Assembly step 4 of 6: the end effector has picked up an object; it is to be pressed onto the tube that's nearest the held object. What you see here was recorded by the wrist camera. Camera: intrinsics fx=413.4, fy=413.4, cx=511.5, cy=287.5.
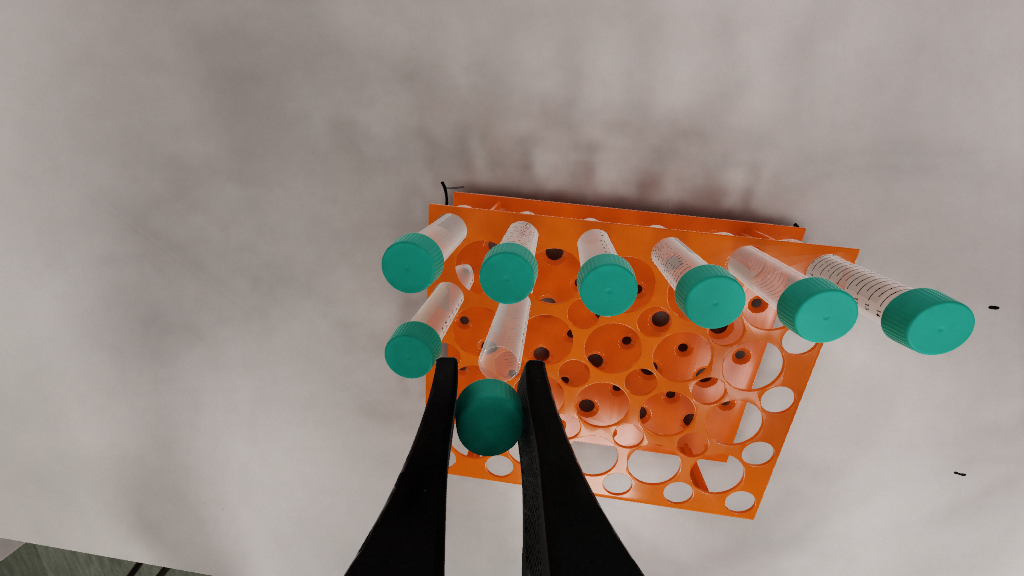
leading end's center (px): (488, 409)
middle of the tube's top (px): (499, 363)
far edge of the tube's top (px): (494, 381)
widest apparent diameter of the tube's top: 42 px
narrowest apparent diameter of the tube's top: 36 px
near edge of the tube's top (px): (504, 345)
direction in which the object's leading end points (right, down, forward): [-0.10, -0.19, 0.98]
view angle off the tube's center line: 31.4°
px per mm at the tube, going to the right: 2.6
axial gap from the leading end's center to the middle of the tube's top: 28 mm
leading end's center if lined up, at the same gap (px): (487, 408)
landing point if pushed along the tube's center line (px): (500, 363)
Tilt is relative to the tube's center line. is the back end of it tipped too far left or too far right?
right
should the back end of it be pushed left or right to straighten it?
left
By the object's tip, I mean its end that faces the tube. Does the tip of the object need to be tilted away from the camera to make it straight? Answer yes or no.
no
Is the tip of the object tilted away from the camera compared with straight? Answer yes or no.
yes
